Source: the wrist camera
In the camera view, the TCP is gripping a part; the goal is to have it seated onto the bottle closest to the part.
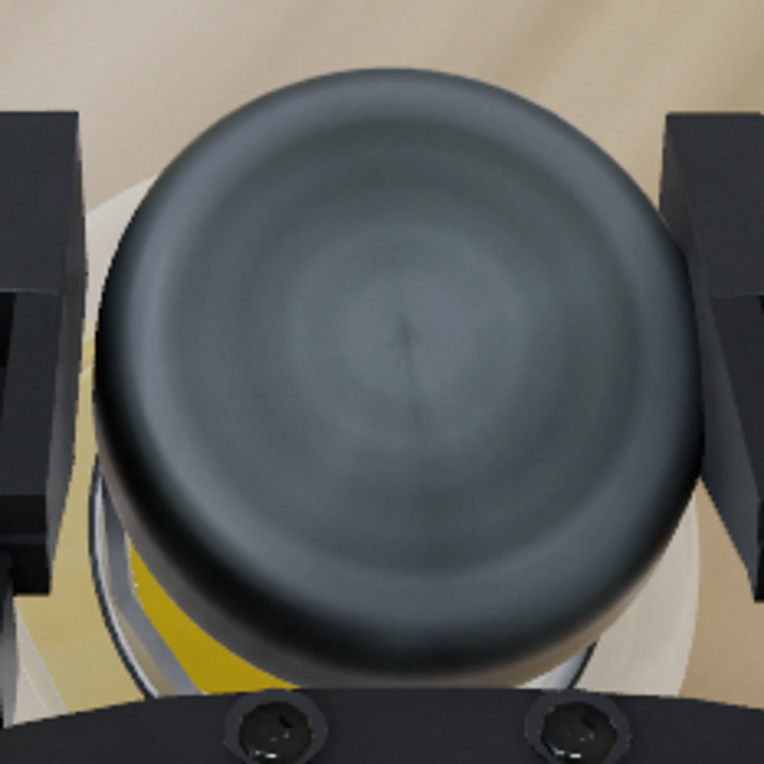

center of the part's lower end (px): [391, 396]
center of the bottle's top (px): [338, 507]
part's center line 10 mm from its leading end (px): [403, 349]
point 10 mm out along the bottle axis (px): [349, 502]
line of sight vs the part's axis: 18°
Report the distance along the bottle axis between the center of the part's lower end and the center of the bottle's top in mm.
Can't tell exactly from nearly end-on: roughly 0 to 20 mm. A look from the side would settle it.
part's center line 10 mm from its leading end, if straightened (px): [406, 385]
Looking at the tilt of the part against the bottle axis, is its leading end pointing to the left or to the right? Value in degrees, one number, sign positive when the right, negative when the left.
0
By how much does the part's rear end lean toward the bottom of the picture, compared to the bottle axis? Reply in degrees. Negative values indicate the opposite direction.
-14
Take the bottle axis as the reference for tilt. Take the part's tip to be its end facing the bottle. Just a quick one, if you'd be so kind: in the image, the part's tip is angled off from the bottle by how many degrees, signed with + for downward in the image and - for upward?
+14°
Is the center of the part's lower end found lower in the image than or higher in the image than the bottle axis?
higher
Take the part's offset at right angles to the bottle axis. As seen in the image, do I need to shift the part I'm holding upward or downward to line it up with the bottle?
downward
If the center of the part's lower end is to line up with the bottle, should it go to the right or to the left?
left
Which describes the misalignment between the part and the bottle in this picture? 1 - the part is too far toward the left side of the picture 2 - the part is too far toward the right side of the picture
2
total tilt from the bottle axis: 14°
